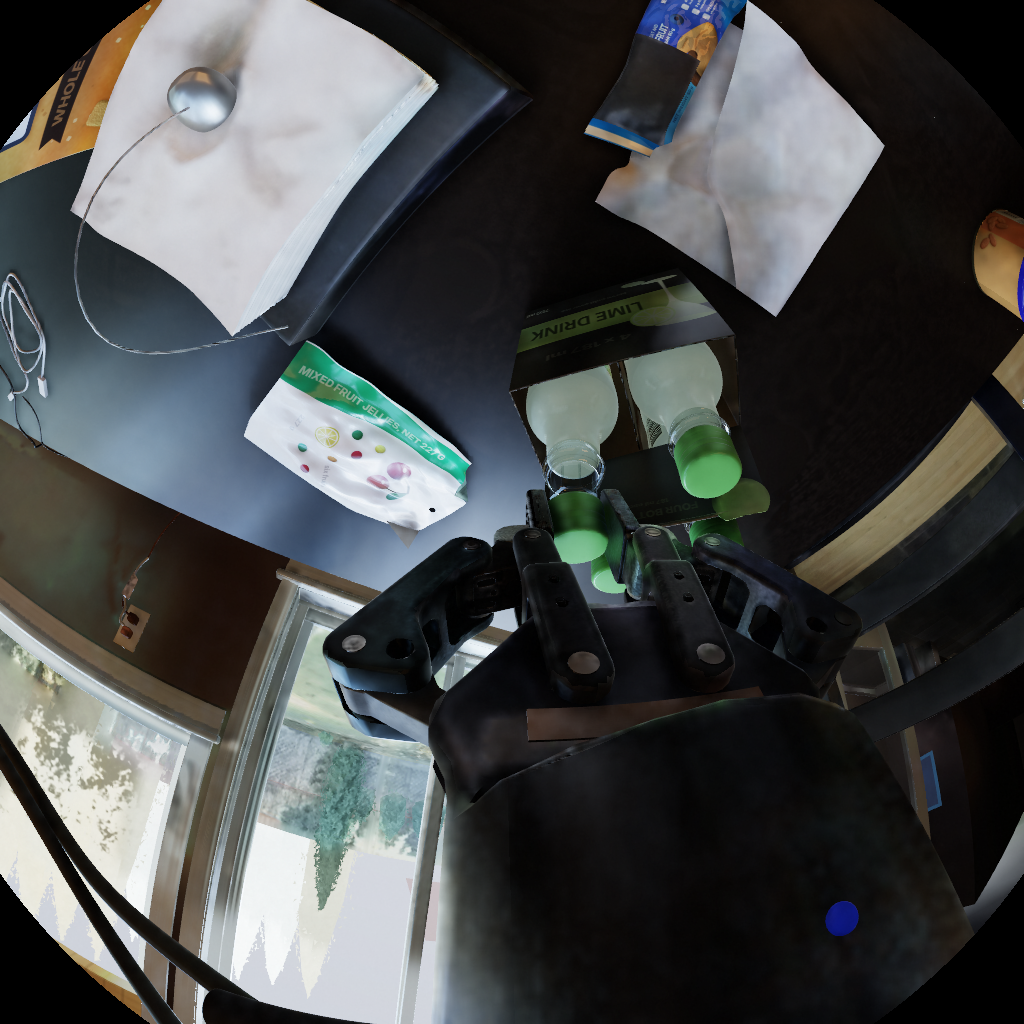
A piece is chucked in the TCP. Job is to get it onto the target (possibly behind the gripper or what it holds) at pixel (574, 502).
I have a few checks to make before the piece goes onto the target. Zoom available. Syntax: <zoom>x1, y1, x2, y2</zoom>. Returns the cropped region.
<zoom>520, 450, 640, 570</zoom>
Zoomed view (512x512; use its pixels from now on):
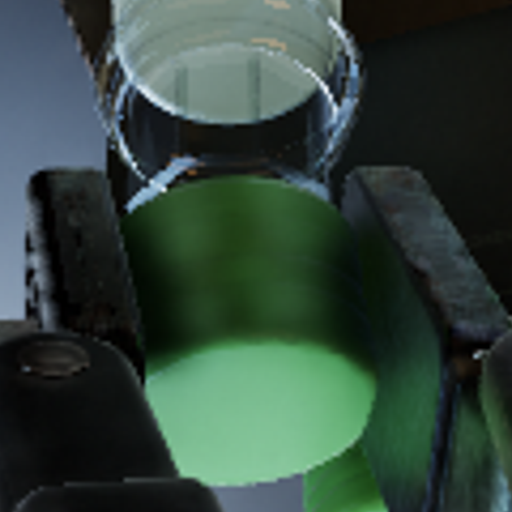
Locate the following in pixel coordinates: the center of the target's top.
(231, 225)
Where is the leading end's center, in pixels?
(225, 260)
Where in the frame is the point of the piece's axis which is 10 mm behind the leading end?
(236, 347)
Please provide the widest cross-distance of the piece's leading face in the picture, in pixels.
270
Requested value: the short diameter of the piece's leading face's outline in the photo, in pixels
166
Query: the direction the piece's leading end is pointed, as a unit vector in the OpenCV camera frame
[-0.01, -0.79, 0.62]
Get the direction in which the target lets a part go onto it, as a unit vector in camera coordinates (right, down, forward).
[0.09, -0.73, 0.68]
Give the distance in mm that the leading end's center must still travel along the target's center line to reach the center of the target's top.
4.5 mm
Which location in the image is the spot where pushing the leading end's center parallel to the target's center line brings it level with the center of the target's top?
(225, 226)
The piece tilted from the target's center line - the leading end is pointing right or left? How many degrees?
5° left
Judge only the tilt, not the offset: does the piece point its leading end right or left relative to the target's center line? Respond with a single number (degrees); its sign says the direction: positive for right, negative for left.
-5
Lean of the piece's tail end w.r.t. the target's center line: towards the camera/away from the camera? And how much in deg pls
5° away
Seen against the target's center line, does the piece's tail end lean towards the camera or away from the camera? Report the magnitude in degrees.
5° away
